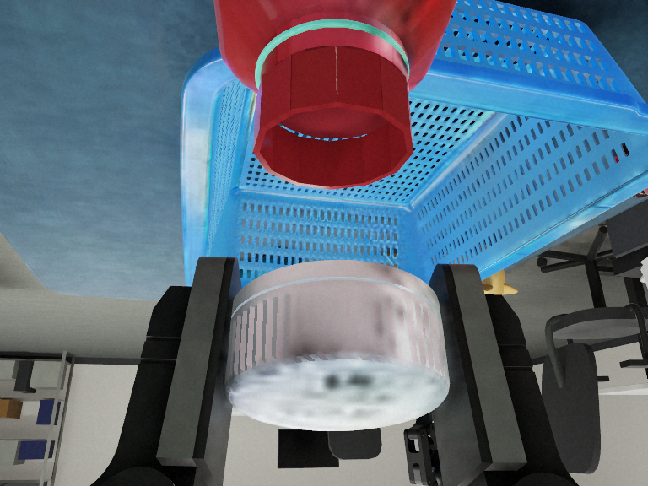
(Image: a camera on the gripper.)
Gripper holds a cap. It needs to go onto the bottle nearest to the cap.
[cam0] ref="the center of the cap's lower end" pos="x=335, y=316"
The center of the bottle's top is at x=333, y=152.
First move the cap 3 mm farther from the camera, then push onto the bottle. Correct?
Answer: No. That move goes the wrong way. Tilt the cap's tail end 14.2° farther from the camera, pivoting on its leading end. Shift the cap 3 mm closer to the camera. Then push it straight on.
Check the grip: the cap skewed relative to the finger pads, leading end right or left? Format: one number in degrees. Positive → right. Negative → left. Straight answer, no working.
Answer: -0.6
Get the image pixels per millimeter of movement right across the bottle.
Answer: 4.7
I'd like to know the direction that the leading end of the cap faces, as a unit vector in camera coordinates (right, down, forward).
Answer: [-0.01, -0.81, 0.58]
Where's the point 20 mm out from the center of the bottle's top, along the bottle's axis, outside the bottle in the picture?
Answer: x=335, y=239
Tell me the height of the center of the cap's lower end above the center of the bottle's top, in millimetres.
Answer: 35 mm
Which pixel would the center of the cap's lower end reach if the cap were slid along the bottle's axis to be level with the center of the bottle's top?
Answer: x=332, y=160
